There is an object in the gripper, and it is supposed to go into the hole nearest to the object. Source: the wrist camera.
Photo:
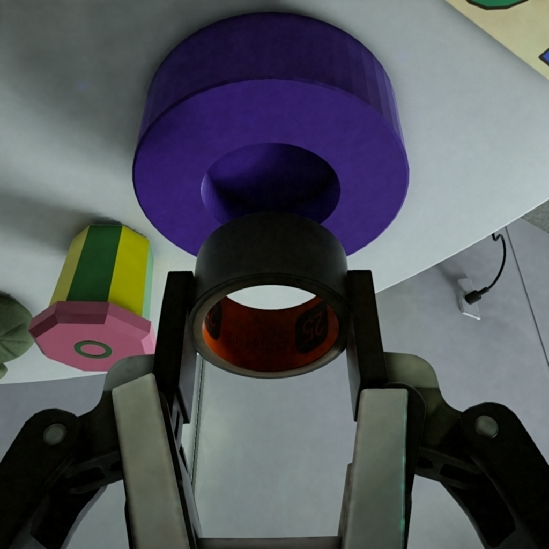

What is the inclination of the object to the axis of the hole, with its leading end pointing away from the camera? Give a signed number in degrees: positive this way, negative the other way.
10
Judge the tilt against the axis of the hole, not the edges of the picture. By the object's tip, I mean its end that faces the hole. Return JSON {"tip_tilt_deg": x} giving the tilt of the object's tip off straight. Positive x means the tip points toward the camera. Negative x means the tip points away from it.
{"tip_tilt_deg": -10}
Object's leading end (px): (271, 269)
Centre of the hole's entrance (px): (270, 195)
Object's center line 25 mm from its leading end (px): (271, 331)
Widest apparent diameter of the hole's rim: 139 px
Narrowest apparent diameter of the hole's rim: 95 px
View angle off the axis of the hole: 46 degrees
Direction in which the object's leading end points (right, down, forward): [0.00, -0.70, 0.71]
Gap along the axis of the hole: 32 mm
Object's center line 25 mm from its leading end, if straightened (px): (271, 340)
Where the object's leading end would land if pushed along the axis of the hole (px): (272, 194)
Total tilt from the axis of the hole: 10 degrees
